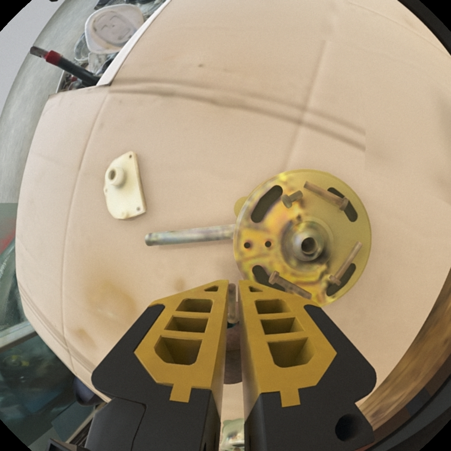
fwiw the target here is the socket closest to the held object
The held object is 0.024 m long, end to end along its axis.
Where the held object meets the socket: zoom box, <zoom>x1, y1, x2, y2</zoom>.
<zoom>180, 250, 280, 350</zoom>
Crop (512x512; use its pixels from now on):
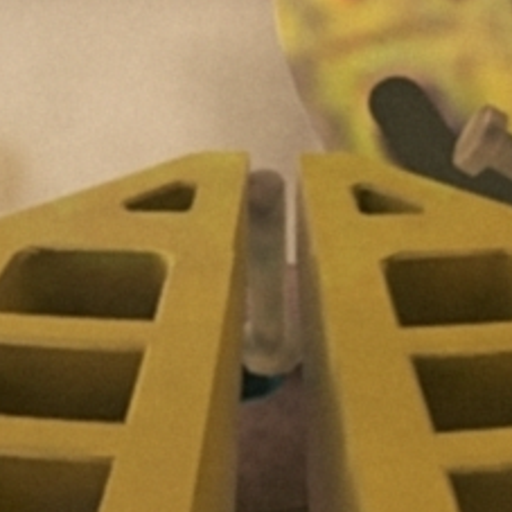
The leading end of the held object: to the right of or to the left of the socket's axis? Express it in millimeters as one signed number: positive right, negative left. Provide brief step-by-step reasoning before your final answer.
Leading end at (270, 351), socket at (242, 372)
Gap along the axis ≈ 1.1 mm
Pushed straight in, it lands at (271, 359)
Its miss has a component of 28.5 px right
Scale that way ≈ 9.83 px/mm
Offset = 28.5 / 9.83 = 2.9 mm
Answer: 2.9
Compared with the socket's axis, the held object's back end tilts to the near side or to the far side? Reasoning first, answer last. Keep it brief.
If it were straight, the held object would be seen about 45° from end-on
It's seen about 39° from end-on
Its back end leans 45 - 39 = 6° to the near side, so its leading end points to the far side
Answer: Near side
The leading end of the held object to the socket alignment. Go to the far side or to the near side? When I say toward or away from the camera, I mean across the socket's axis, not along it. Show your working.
Leading end at (270, 351), socket at (242, 372)
Gap along the axis ≈ 1.1 mm
Pushed straight in, it lands at (271, 359)
Its miss has a component of 12.5 px to the far side
Scale that way ≈ 6.79 px/mm
Offset = 12.5 / 6.79 = 1.8 mm
Answer: Near side
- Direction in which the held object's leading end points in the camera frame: [0.05, 0.91, 0.42]
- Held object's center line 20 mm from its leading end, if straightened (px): (269, 199)
